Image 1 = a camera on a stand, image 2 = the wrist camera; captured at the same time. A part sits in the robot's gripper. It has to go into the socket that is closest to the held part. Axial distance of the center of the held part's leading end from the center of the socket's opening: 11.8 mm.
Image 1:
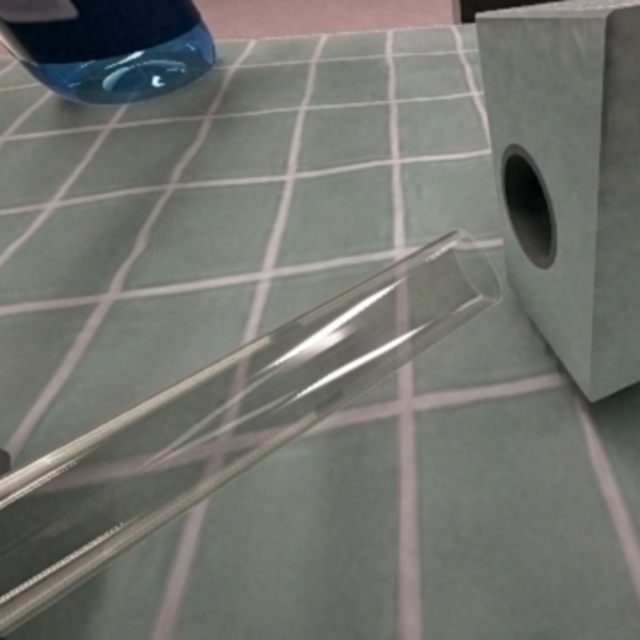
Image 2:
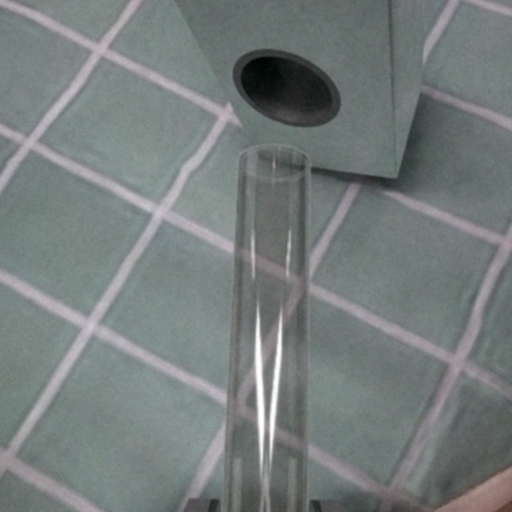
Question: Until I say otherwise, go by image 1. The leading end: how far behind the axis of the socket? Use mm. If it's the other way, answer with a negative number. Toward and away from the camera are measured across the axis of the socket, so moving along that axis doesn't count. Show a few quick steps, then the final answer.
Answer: Image 1: leading end at x=476, y=266, socket at x=525, y=208
Image 2: leading end at x=273, y=162, socket at x=286, y=92
Let g be the gap along the axis, d the offset away from image 1's camera, and s the offset downward in image 1
s ≈ 8.8 mm
In image 1 it looks 14.2 mm out along the axis: 0.94 g + 0.35 d - 0.02 s = 14.2
In image 2 it looks 2.9 mm across the axis (right is positive): -0.5 d + 0.87 s = 2.9
Solving: g = 11.8 mm, d = 9.5 mm
Answer: 9.5
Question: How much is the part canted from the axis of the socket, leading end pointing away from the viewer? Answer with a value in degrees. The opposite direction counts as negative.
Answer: 10
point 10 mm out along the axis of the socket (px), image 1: x=481, y=221
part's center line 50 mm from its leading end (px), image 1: x=242, y=408
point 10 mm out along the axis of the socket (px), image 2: x=273, y=128
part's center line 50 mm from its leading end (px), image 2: x=268, y=355
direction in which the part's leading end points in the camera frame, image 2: [0.02, -0.97, 0.22]
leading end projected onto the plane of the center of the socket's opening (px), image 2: x=287, y=123
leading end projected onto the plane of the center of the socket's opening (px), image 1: x=523, y=250
